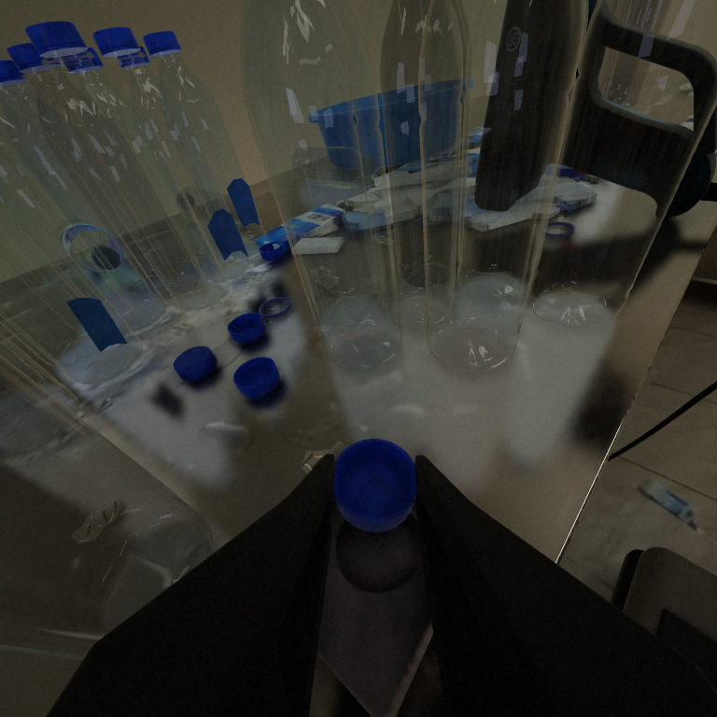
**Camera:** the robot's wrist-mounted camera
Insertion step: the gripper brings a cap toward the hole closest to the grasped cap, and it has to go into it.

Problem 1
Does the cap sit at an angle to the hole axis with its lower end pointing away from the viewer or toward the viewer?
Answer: away

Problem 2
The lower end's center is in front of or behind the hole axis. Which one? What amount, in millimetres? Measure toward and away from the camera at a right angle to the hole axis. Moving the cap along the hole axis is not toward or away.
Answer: behind, 12 mm

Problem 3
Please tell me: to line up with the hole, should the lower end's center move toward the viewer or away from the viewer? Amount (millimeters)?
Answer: toward, 12 mm

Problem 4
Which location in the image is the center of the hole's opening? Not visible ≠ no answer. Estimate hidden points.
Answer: (376, 537)

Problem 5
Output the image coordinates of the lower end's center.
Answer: (374, 490)

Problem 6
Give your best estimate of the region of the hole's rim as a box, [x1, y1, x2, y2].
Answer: [331, 492, 422, 593]

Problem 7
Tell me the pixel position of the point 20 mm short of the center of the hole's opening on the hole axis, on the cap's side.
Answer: (367, 514)

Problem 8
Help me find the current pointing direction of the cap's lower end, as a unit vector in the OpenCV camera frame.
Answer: [0.02, 0.73, 0.68]

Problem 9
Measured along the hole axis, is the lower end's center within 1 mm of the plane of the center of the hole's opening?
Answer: no

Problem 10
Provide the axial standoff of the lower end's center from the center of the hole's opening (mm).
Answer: 8 mm

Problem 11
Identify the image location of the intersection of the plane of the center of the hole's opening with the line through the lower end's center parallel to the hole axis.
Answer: (377, 499)

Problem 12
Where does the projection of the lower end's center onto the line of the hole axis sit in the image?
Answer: (373, 529)

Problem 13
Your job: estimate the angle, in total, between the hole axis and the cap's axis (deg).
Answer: 9°
